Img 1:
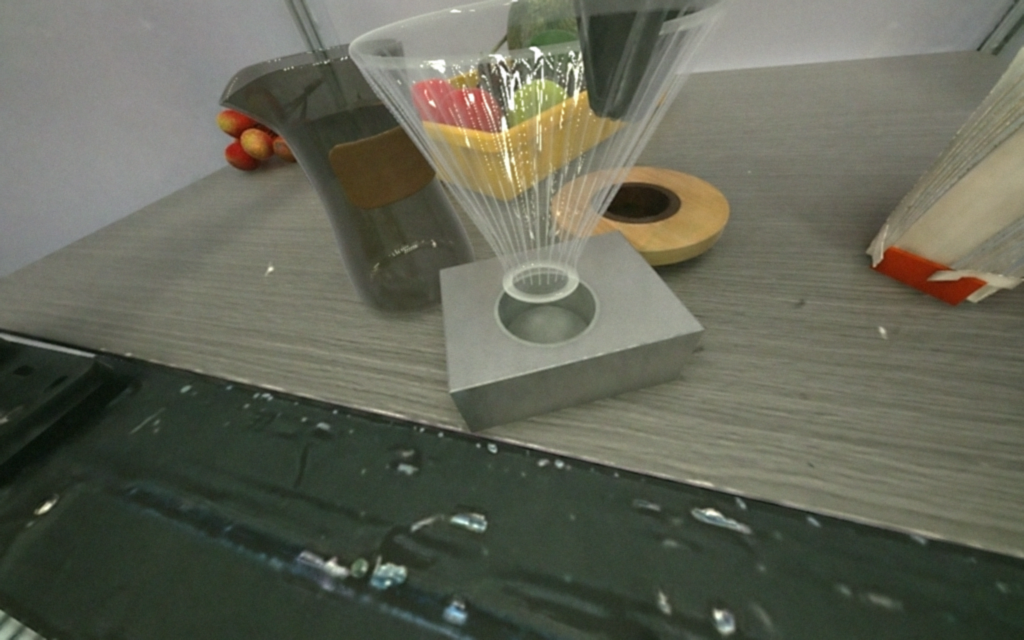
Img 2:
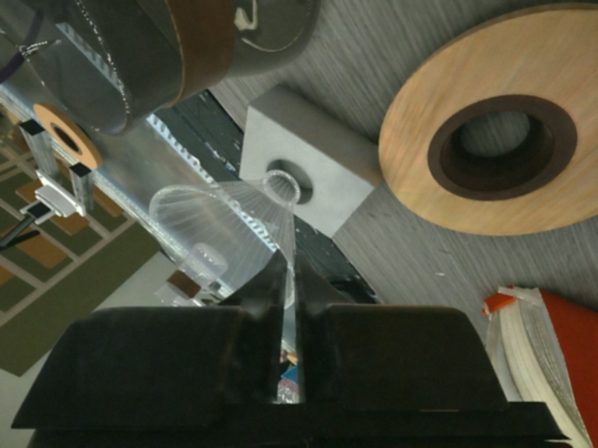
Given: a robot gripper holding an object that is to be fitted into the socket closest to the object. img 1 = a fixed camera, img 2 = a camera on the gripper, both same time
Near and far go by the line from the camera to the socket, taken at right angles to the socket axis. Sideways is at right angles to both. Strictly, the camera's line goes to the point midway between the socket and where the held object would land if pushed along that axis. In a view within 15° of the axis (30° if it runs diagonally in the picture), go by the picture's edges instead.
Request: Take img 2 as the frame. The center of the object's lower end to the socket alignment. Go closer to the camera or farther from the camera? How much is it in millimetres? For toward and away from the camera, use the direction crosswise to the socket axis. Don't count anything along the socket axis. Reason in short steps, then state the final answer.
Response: Img 2: leading end at (281, 188), socket at (289, 183)
Img 1: leading end at (540, 282), socket at (545, 305)
Let g be the gap along the axis, d the offset away from img 2's camera, and s the offset to the right in img 2
s ≈ -1.9 mm
In img 2 it looks 7.1 mm out along the axis: 0.76 g + 0.65 d = 7.1
In img 1 it looks 10.3 mm out along the axis: 0.7 g - 0.72 d + 0.02 s = 10.3
Solving: g = 11.8 mm, d = -2.9 mm
Final answer: Farther, 2.9 mm
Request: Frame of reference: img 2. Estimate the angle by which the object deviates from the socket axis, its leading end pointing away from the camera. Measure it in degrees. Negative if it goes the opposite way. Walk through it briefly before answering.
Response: If it were straight, the object would be seen about 52° from end-on
It's seen about 42° from end-on
Its back end leans 52 - 42 = 10° closer to the camera, so its leading end points farther from the camera
Final answer: 10
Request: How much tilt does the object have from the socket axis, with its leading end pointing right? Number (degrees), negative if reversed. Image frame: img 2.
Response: -1
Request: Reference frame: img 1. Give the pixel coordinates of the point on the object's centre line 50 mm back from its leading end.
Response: (534, 157)
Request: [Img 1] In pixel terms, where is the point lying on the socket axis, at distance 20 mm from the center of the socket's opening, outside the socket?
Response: (544, 271)
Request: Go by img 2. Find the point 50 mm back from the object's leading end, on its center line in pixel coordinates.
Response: (248, 226)
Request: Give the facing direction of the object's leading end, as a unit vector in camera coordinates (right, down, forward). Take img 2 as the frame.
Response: [0.39, -0.61, 0.69]
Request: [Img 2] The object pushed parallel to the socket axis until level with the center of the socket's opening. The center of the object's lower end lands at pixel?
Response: (288, 180)
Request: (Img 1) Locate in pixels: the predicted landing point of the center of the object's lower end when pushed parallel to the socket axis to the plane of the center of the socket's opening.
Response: (541, 300)
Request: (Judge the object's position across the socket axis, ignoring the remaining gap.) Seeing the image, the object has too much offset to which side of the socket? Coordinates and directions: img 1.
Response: The left
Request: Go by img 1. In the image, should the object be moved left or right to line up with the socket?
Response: Right
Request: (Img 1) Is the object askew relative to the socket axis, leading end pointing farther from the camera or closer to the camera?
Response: Closer
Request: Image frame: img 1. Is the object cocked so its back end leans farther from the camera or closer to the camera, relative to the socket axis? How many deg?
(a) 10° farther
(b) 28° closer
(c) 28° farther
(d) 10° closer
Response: a
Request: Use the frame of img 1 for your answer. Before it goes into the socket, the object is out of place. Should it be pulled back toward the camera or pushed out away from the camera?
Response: Pulled back
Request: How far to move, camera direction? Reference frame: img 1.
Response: 2.9 mm toward the camera.
